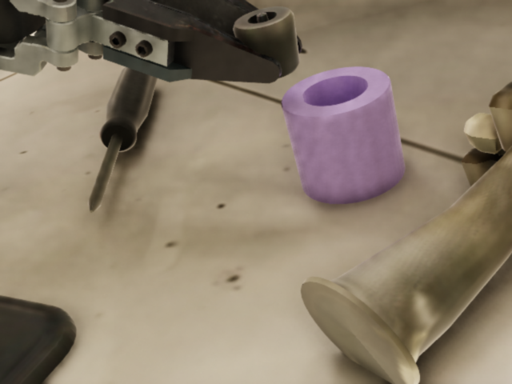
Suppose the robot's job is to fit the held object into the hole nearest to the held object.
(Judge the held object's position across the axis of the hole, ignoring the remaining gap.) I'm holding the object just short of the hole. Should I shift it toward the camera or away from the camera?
I should shift it away from the camera.
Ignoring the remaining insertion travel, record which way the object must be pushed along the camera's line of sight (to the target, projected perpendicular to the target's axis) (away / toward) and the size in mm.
Away, 2 mm
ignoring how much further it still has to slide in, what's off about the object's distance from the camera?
it's too close
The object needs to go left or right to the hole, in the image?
Right
